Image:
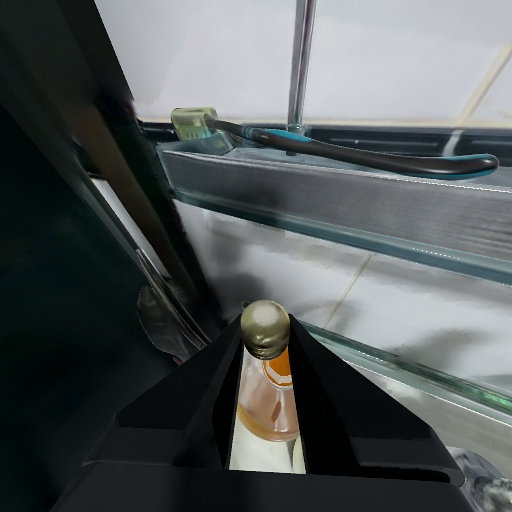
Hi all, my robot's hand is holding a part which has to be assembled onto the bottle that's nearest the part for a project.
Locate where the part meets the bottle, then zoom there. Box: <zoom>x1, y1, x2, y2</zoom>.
<zoom>200, 290, 340, 430</zoom>
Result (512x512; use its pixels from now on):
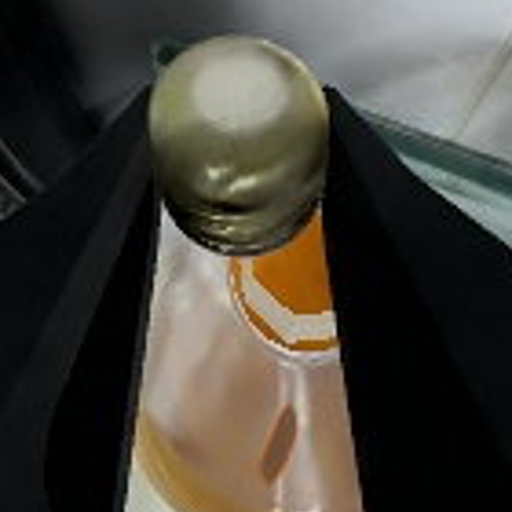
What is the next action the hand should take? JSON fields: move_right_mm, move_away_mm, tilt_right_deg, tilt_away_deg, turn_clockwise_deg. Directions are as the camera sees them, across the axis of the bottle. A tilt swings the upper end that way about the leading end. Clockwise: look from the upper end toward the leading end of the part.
{"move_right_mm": 12.8, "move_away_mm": -8.2, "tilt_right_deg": 1, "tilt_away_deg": -1, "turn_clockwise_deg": 0}
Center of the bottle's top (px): [307, 241]
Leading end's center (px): [240, 162]
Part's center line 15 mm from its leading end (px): [239, 125]
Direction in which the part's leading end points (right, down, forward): [0.04, 0.71, 0.70]
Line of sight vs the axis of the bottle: 15°
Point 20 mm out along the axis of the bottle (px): [319, 202]
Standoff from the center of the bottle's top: 5 mm
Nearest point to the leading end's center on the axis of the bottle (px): [310, 232]
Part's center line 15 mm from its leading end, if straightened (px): [240, 126]
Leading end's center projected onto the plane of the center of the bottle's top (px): [240, 173]
